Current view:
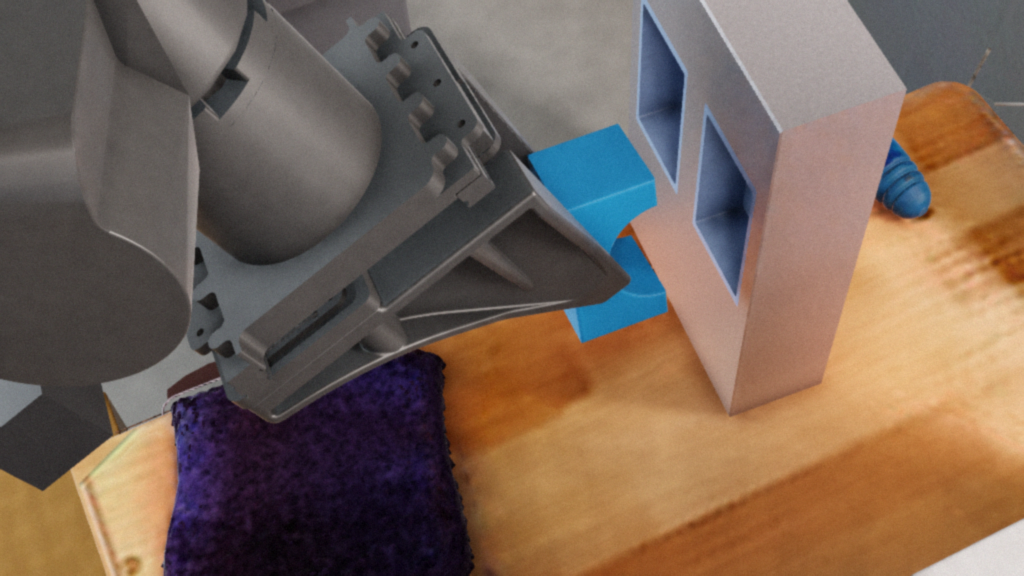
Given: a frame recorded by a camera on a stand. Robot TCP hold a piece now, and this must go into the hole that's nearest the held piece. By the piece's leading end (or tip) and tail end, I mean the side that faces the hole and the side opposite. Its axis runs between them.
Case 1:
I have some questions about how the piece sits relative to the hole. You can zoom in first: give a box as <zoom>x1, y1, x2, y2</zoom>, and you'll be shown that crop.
<zoom>490, 50, 850, 410</zoom>
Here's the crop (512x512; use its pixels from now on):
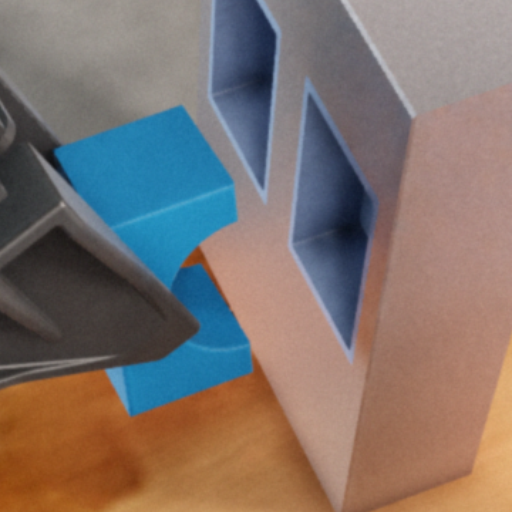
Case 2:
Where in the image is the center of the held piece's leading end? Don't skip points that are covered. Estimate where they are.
[218, 241]
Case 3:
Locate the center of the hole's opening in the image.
[329, 226]
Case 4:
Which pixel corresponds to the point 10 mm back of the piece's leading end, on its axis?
[177, 256]
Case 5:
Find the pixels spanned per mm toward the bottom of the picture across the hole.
4.3
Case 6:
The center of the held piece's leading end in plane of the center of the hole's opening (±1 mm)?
no
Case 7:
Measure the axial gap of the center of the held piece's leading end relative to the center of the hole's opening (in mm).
28.5
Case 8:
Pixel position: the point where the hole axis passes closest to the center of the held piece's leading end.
[216, 265]
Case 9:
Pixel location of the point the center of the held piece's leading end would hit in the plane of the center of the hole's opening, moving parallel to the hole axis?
[334, 201]
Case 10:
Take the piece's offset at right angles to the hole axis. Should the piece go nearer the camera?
No
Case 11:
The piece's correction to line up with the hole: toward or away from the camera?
Away
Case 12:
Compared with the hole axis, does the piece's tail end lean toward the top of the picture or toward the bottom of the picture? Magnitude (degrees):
0.6 deg down
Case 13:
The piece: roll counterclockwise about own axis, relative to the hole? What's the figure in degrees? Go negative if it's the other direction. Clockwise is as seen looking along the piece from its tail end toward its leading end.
13.9
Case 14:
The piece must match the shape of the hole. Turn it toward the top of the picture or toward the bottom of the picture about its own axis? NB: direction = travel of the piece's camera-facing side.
down
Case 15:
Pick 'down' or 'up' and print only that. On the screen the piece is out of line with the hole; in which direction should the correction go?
down
